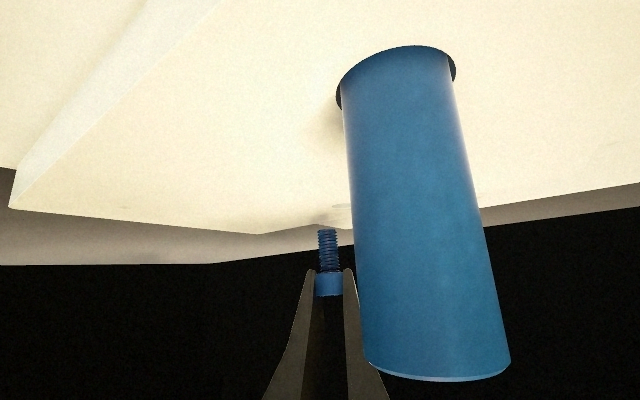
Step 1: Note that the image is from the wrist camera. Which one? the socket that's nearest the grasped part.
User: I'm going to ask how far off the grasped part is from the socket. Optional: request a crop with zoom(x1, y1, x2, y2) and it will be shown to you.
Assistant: zoom(230, 150, 390, 310)
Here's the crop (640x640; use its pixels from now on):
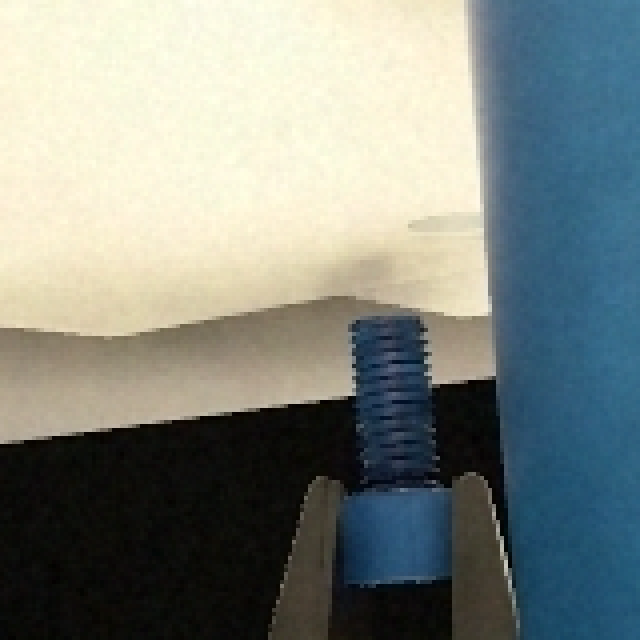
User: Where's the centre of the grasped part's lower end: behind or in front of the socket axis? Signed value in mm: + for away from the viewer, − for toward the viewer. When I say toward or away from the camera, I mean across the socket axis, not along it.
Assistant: 5
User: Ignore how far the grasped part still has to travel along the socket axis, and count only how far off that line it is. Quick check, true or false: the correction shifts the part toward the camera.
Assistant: True
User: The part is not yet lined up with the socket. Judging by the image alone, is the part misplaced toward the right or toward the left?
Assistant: Toward the left
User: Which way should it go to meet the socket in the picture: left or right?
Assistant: Right
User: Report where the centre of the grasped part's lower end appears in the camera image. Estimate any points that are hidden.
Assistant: (388, 324)
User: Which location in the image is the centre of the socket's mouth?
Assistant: (452, 225)
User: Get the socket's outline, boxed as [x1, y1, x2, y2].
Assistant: [407, 213, 498, 235]
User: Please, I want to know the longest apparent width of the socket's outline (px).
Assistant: 92 px
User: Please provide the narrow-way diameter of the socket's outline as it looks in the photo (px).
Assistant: 21 px
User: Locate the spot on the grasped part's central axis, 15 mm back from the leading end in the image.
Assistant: (399, 472)
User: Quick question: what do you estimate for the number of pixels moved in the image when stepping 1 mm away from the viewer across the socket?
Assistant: 2.3
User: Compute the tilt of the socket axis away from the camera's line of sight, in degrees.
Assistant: 77°
